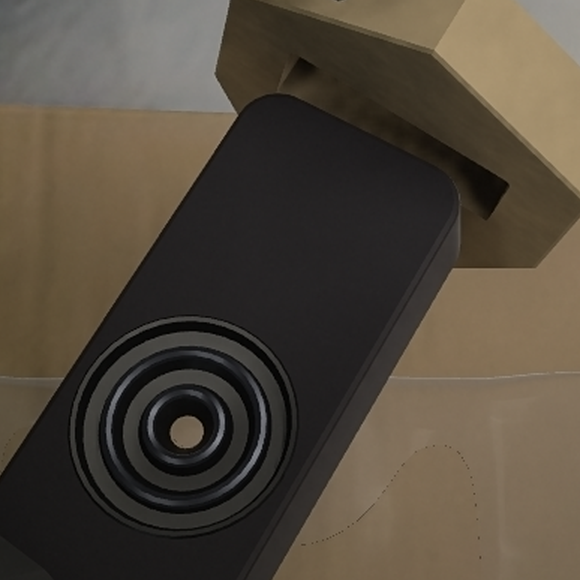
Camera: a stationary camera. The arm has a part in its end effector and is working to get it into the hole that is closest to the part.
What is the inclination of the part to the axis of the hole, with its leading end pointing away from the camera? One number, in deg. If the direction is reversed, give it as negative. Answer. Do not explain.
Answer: 1
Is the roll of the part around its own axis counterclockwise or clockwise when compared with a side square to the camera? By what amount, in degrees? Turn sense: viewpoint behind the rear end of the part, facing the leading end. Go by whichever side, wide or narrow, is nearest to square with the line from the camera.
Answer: Counterclockwise, 14 degrees
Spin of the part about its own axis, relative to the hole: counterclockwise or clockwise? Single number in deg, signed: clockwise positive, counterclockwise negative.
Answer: -12
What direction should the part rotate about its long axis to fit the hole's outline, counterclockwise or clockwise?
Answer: Clockwise
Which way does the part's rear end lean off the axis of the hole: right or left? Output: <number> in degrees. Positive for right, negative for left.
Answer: 0
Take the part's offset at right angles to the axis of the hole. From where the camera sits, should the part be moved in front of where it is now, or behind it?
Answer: behind
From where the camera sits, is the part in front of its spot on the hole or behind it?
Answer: in front
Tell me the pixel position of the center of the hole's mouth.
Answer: [390, 137]
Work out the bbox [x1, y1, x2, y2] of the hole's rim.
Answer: [275, 49, 512, 220]
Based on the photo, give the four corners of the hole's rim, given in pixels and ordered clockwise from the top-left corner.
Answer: [288, 49], [512, 184], [486, 220], [275, 93]
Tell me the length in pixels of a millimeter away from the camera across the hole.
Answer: 2.0
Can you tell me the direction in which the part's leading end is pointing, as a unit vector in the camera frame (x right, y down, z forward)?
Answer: [0.48, -0.78, 0.41]
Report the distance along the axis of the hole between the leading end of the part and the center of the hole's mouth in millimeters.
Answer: 5.0 mm
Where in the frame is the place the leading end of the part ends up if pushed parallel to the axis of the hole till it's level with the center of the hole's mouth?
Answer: [383, 130]
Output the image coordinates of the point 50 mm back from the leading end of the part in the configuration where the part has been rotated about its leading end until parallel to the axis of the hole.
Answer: [227, 380]
